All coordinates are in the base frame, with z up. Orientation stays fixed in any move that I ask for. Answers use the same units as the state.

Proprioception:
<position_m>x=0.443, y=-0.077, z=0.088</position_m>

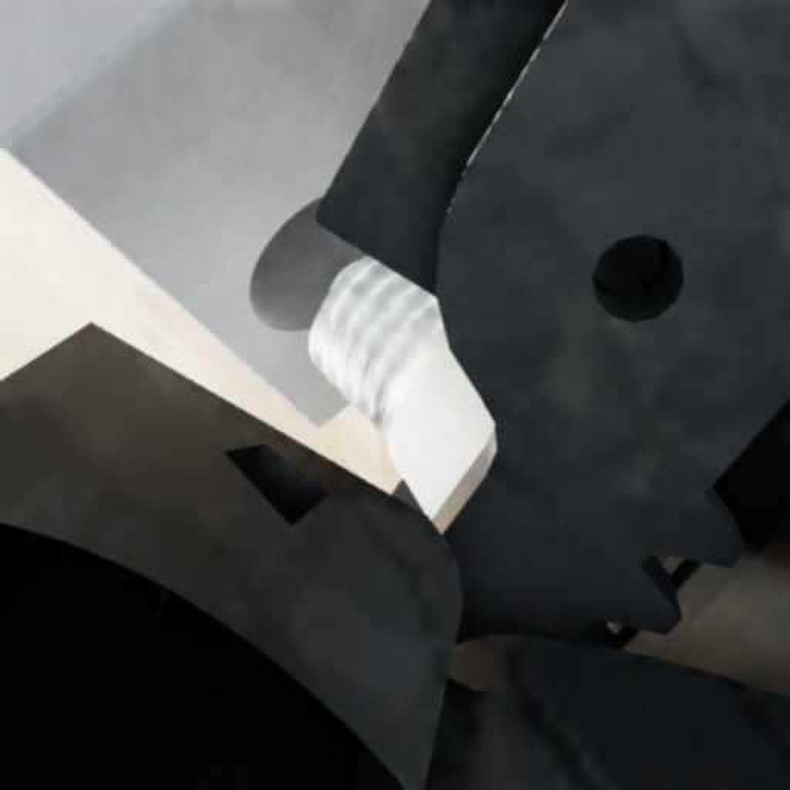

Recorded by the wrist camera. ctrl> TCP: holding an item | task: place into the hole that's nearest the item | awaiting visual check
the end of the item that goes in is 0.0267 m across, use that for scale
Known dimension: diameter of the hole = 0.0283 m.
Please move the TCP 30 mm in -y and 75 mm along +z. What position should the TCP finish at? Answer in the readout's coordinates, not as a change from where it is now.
x=0.443, y=-0.107, z=0.163
